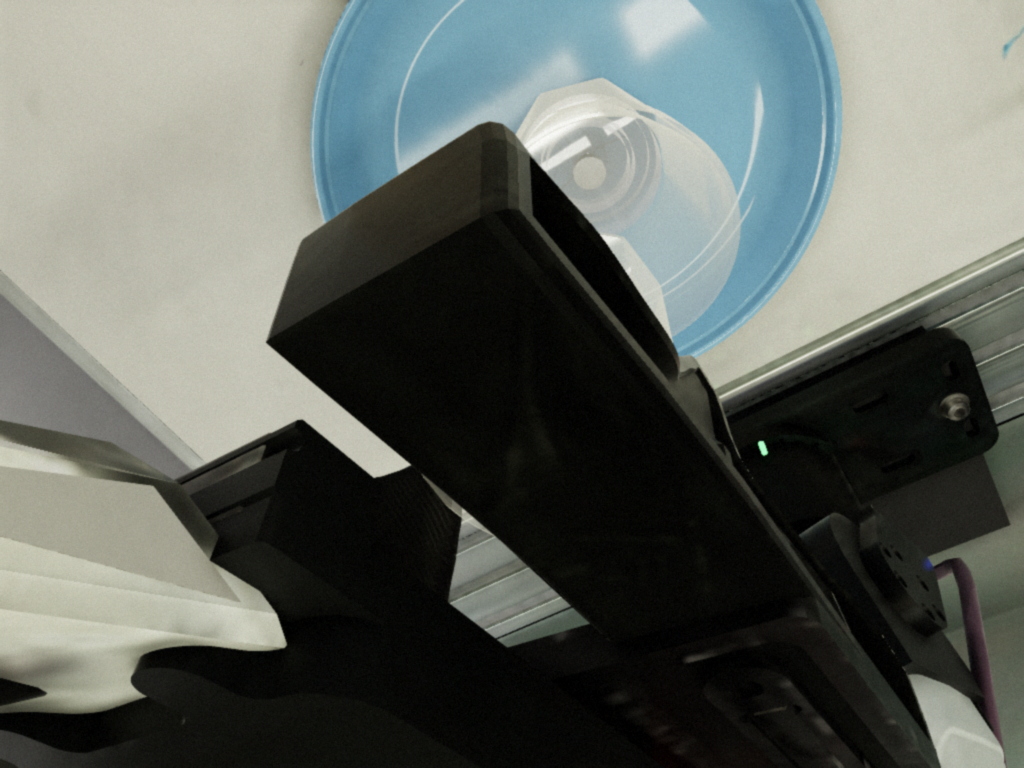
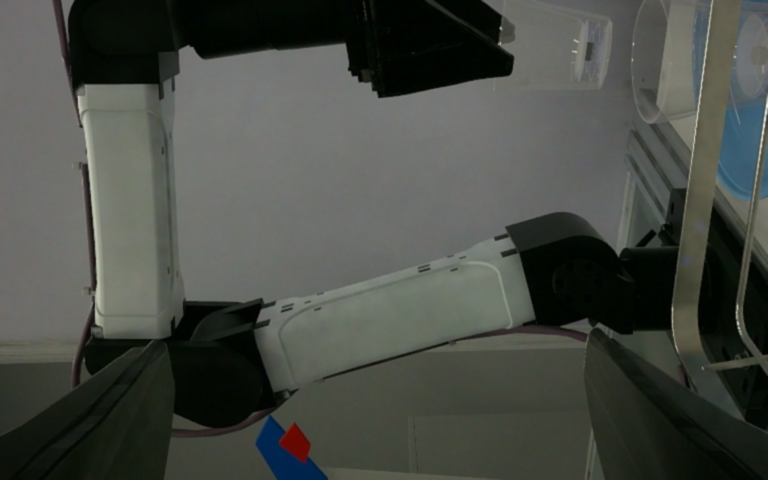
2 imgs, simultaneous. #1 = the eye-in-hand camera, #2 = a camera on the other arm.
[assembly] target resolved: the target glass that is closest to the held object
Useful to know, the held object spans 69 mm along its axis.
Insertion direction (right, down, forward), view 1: [0.00, -0.55, 0.84]
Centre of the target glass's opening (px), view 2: x=649, y=59

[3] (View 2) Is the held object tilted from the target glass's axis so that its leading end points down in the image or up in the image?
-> Down

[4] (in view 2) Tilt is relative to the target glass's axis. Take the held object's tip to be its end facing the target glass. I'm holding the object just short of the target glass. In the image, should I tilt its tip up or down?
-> Up
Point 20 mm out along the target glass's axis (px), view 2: x=618, y=60
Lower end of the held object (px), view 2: x=605, y=53

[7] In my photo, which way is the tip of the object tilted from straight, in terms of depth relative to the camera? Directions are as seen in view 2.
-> Toward the camera

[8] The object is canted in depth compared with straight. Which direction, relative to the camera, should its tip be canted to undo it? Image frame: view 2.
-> Away from the camera
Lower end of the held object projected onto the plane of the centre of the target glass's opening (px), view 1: x=573, y=261
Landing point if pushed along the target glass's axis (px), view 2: x=644, y=51
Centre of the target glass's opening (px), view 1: x=607, y=244

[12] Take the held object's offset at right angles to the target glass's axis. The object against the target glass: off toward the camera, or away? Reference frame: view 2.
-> away

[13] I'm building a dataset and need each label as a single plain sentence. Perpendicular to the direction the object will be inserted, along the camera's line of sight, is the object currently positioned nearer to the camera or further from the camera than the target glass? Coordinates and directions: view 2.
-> It is positioned further from the camera.
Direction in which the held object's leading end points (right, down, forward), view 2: [0.99, 0.12, -0.09]
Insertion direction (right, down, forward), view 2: [1.00, -0.03, 0.00]
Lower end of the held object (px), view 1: x=579, y=299
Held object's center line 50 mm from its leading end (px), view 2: x=527, y=45
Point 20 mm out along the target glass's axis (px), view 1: x=614, y=272

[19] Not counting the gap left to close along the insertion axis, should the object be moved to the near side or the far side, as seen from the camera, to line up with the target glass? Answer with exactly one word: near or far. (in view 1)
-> near

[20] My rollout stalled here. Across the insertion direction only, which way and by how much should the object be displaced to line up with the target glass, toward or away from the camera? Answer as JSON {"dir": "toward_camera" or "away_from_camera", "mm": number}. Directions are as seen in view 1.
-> {"dir": "toward_camera", "mm": 3.4}

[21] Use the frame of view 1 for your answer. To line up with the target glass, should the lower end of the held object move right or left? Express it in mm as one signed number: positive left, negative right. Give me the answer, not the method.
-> -11.4
